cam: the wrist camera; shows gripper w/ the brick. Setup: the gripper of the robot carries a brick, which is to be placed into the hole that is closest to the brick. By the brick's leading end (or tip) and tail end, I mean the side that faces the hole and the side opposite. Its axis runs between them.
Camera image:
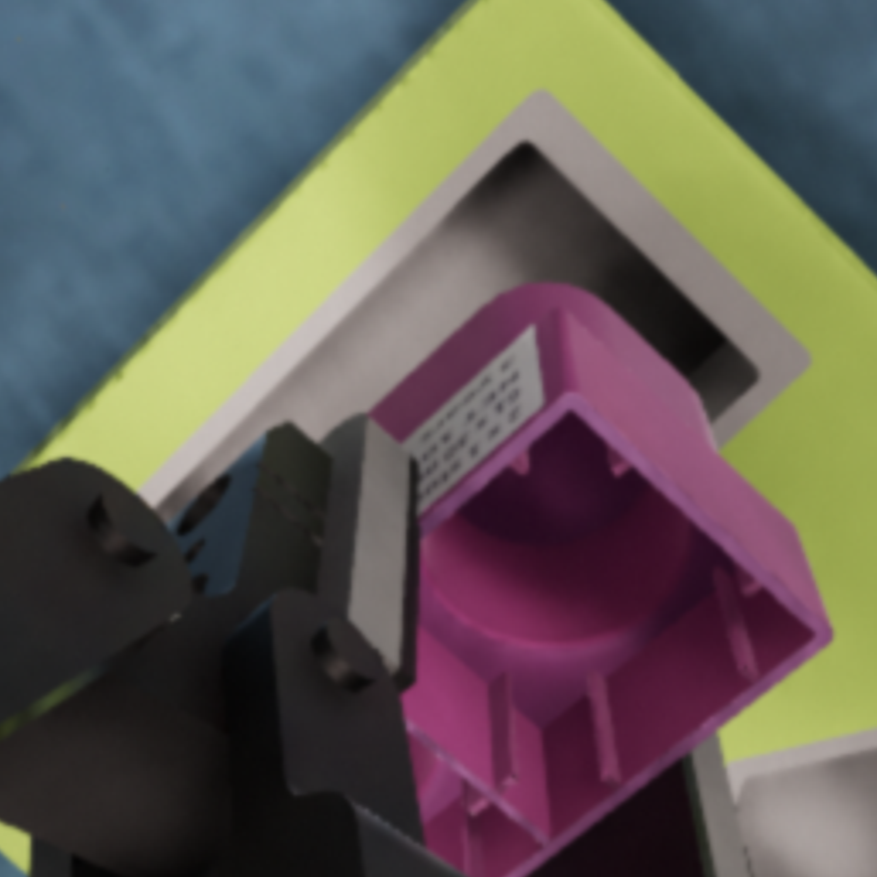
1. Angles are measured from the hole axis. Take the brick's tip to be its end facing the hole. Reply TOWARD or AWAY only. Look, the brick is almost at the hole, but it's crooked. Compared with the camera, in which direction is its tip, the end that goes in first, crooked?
TOWARD
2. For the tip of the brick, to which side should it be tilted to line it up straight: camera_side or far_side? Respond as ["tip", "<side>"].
["tip", "far_side"]
